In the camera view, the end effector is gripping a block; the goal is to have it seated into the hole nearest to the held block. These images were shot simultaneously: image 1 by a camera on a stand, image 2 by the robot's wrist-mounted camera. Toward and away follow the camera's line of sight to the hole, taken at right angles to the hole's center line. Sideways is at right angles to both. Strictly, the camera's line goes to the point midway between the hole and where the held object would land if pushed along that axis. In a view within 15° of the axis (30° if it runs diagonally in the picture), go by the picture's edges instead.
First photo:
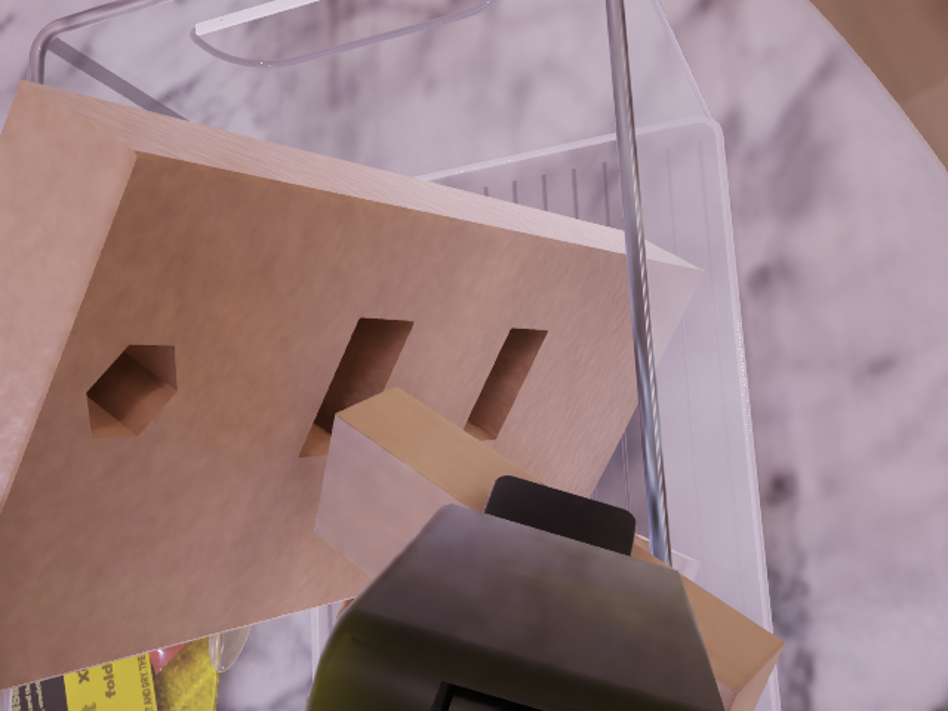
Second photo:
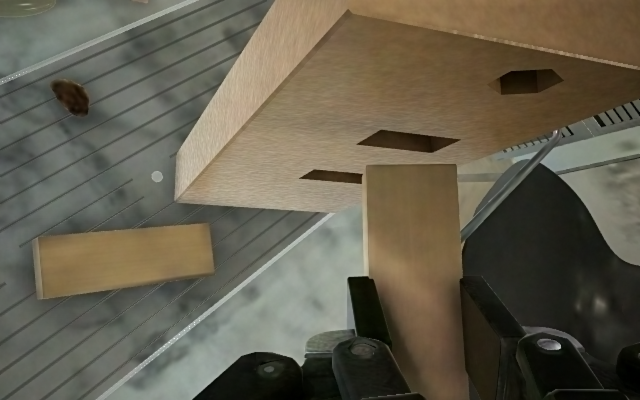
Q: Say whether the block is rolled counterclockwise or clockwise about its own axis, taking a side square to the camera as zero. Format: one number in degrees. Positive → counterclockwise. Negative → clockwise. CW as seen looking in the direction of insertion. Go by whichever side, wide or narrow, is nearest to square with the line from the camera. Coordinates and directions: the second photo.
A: -10
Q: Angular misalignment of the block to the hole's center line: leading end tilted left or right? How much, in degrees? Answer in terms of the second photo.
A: left, 1 degree
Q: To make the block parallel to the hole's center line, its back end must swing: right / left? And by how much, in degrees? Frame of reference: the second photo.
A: left, 1 degree
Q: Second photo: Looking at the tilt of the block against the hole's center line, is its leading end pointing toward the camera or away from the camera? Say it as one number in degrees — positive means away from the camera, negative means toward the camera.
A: 0
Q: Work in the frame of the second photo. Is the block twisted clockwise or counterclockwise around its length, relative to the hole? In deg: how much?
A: counterclockwise, 20 degrees
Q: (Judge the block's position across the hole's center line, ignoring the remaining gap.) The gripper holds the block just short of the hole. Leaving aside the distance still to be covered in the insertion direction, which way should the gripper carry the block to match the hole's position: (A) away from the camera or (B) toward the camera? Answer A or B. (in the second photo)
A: A
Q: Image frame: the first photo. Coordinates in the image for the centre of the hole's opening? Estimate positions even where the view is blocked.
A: [357, 388]
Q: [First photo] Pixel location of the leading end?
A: [353, 459]
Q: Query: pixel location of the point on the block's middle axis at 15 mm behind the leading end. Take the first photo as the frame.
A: [419, 505]
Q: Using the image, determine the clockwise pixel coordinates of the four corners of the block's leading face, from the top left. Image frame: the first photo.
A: [334, 412], [395, 384], [371, 501], [312, 533]
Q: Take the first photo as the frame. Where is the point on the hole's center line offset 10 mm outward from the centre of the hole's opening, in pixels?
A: [398, 415]
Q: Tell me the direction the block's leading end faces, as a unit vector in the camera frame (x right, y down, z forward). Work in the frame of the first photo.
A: [-0.75, -0.47, 0.46]
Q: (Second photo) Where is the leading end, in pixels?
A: [407, 170]
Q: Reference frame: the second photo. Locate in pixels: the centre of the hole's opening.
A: [408, 142]
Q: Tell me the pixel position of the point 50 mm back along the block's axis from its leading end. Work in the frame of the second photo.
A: [414, 348]
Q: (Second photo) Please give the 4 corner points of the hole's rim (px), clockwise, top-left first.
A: [355, 144], [380, 129], [461, 139], [431, 153]
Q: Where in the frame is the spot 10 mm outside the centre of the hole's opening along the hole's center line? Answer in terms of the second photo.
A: [408, 173]
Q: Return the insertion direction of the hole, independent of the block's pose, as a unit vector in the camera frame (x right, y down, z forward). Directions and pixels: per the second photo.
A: [0.00, -0.98, 0.18]
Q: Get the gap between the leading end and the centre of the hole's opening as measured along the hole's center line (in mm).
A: 12.1 mm
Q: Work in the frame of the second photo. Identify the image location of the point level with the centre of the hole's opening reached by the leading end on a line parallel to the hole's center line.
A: [406, 129]
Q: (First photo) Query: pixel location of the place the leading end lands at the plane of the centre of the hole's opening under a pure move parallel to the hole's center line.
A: [304, 423]
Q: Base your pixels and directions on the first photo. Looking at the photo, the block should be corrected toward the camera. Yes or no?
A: No
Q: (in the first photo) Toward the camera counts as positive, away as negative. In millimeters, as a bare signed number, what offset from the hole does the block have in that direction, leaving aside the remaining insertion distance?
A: 7.9
